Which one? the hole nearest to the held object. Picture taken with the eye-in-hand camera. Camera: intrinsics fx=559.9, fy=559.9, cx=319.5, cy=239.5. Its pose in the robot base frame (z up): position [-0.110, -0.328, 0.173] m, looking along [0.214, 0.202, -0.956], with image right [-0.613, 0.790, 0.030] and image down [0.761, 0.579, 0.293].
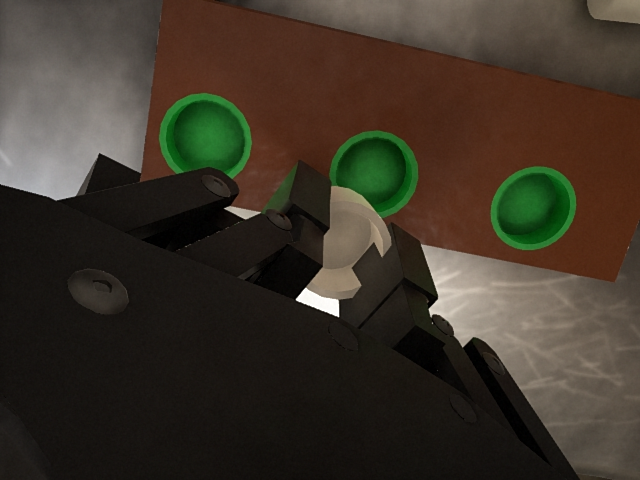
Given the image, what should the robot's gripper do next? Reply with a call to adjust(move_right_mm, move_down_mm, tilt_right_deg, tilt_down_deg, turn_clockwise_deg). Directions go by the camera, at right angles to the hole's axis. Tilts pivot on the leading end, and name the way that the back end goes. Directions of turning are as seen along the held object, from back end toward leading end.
adjust(12.1, -5.6, -4, 0, 0)

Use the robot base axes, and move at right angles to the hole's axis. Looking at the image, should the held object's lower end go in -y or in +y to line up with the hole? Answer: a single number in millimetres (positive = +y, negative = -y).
6

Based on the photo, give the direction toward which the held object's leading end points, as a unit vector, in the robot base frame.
[0.04, -0.05, -1.00]

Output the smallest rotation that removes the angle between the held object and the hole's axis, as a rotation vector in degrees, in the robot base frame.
[3, 2, 0]
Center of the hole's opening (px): (373, 175)
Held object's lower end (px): (331, 230)
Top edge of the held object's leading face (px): (332, 184)
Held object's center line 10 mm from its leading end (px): (338, 244)
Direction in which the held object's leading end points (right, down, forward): [-0.10, -0.29, 0.95]
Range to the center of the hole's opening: 14.3 cm

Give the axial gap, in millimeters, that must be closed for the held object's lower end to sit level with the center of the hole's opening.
Can't tell exactly when looking along the axis: probably 18 to 34 mm. A look from the side would help.
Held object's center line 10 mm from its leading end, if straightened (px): (334, 244)
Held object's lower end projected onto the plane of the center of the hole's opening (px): (325, 197)
